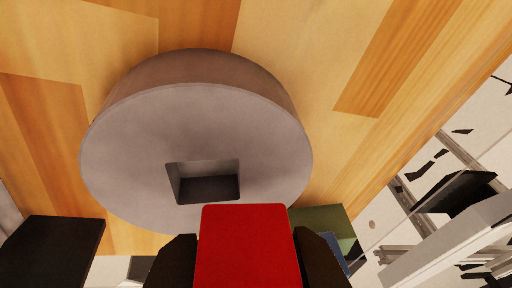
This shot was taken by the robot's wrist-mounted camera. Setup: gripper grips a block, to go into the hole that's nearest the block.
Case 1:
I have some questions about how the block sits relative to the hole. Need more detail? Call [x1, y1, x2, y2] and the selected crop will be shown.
[110, 38, 360, 288]
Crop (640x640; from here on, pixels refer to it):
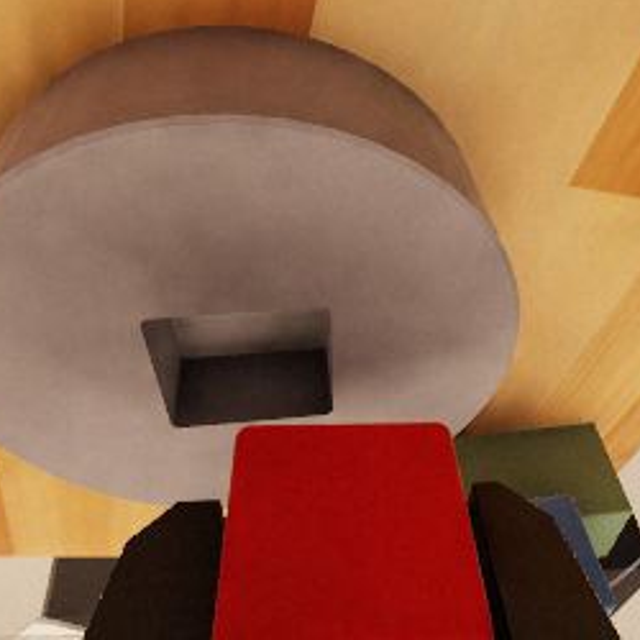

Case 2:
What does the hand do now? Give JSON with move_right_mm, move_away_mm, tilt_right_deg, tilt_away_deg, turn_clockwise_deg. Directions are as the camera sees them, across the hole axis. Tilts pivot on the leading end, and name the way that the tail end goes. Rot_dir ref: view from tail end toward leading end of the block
{"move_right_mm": -15.0, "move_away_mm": 1.4, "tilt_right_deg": 4, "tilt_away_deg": 1, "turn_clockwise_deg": -2}

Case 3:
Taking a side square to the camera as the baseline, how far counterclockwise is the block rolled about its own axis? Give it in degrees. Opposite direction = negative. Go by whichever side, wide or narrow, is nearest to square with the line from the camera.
-3

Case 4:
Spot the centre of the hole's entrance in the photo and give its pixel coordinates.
[245, 372]

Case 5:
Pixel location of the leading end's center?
[341, 477]

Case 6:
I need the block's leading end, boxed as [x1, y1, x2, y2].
[236, 417, 449, 528]

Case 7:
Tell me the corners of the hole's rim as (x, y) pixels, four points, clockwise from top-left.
[138, 319], [331, 306], [332, 414], [172, 428]

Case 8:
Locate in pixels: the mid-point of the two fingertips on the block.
[344, 532]

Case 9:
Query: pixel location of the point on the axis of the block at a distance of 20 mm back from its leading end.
[345, 616]

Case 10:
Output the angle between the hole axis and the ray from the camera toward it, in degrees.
51°

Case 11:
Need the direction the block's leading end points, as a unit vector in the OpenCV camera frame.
[-0.07, -0.65, 0.76]

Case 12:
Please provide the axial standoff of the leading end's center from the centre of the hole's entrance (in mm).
22.9 mm

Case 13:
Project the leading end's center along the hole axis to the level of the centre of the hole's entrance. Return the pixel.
[329, 362]
